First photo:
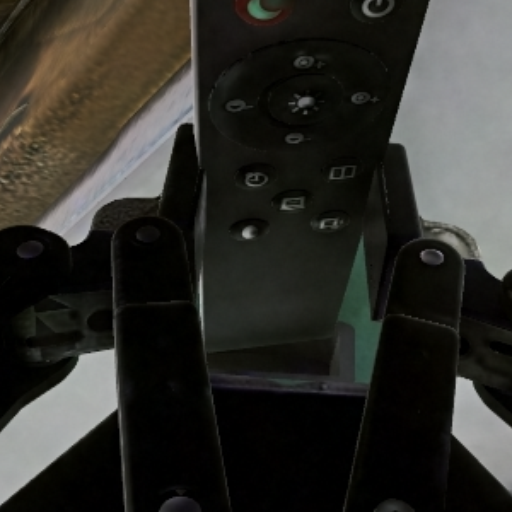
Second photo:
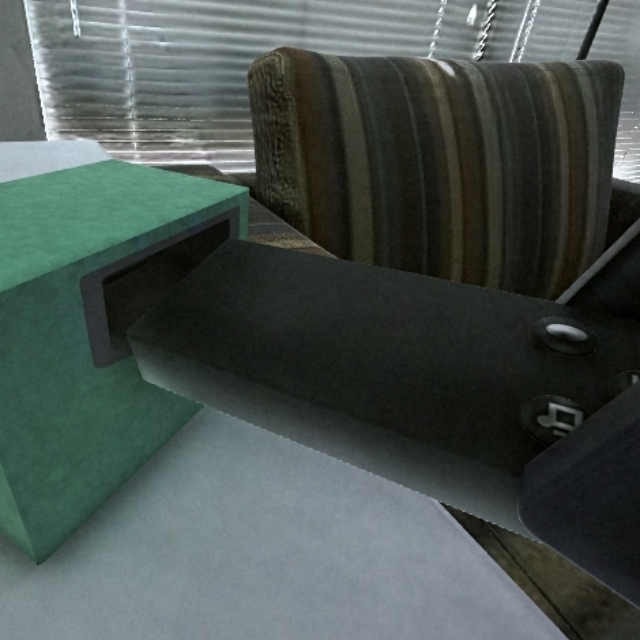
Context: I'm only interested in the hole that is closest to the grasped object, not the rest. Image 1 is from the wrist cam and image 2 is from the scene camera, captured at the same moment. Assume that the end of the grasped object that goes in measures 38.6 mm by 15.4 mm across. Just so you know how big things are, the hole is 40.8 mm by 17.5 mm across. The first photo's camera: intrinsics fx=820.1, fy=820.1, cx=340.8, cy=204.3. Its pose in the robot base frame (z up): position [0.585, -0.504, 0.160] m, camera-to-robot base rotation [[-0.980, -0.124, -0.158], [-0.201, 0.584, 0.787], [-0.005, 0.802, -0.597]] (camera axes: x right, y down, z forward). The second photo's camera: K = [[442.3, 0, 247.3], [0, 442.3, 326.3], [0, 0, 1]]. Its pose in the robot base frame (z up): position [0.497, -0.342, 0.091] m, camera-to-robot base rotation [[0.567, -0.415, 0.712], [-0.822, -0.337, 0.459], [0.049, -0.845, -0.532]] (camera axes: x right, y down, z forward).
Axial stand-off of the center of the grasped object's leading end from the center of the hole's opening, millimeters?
1.0 mm
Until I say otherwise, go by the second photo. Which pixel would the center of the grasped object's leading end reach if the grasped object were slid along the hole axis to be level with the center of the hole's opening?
(184, 304)
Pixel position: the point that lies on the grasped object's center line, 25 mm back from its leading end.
(287, 335)
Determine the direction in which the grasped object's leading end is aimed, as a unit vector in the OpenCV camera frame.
[-0.86, -0.26, 0.43]
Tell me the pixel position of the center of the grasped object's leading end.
(188, 305)
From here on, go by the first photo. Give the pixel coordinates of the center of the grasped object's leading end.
(266, 322)
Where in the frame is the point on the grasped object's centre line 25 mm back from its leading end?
(271, 284)
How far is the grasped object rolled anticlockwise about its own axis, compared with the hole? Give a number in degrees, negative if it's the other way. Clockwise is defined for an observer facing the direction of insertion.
11
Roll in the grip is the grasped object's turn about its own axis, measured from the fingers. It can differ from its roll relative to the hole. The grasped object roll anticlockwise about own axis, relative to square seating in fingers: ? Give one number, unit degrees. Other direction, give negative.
12
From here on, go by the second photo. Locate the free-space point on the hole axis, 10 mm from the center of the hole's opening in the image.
(215, 294)
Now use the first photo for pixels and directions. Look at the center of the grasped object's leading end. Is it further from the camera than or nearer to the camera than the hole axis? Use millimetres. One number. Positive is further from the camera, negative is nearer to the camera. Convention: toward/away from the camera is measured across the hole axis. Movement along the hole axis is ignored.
6.6
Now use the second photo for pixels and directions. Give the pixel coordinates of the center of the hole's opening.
(177, 281)
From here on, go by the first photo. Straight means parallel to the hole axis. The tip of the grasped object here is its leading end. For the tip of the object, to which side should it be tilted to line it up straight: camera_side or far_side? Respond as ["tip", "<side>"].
["tip", "camera_side"]
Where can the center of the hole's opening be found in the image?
(272, 345)
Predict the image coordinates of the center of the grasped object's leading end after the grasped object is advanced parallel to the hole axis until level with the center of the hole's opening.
(266, 324)
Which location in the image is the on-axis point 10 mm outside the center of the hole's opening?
(274, 329)
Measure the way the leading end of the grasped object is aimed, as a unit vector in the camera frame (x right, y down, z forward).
[-0.13, 0.55, 0.83]
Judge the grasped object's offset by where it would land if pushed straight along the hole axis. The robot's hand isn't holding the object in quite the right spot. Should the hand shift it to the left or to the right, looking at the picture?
It should shift it to the right.
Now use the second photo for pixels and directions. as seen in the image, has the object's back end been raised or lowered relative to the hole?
it's been raised.
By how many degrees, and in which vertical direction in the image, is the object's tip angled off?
3° down
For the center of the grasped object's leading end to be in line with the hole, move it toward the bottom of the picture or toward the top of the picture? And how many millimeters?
4.3 mm up
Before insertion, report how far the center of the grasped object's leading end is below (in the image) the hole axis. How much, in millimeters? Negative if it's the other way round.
4.3
